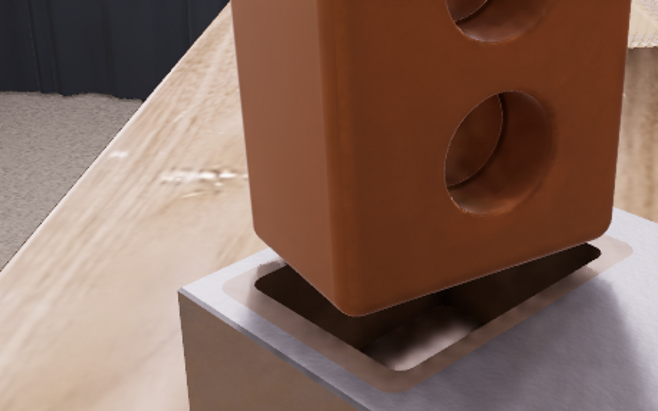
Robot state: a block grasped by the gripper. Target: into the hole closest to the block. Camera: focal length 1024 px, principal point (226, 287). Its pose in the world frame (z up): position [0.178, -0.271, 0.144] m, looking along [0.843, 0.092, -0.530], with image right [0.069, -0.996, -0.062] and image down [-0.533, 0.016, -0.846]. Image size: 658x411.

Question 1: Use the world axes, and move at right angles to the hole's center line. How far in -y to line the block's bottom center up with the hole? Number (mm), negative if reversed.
+1
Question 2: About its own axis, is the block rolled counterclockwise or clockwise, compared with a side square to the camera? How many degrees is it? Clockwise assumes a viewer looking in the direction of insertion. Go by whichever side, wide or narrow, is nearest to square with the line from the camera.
32.7° counterclockwise
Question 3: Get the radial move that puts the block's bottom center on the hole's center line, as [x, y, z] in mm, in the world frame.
[-0.5, -0.5, 0.0]
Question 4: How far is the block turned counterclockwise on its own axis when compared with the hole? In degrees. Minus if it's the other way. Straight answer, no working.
-14.7
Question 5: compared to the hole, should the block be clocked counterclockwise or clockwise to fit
counterclockwise
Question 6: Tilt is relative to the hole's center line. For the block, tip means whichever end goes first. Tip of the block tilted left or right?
Right
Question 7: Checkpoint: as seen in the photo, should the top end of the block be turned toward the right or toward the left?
right
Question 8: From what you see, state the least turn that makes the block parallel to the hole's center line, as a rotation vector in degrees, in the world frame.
[3, -2, 0]
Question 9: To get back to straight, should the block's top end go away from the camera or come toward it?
Toward
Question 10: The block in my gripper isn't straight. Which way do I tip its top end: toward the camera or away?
Toward the camera.
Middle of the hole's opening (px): (428, 267)
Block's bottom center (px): (426, 240)
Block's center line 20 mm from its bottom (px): (425, 138)
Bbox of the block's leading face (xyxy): [255, 173, 611, 326]
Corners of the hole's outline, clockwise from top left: (247, 283), (450, 186), (608, 251), (399, 375)
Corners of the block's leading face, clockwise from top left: (255, 240), (487, 173), (611, 239), (349, 326)
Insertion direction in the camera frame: [0.06, 0.85, 0.53]
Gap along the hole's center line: 6 mm
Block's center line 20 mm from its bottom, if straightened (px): (431, 139)
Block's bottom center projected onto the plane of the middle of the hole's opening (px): (425, 266)
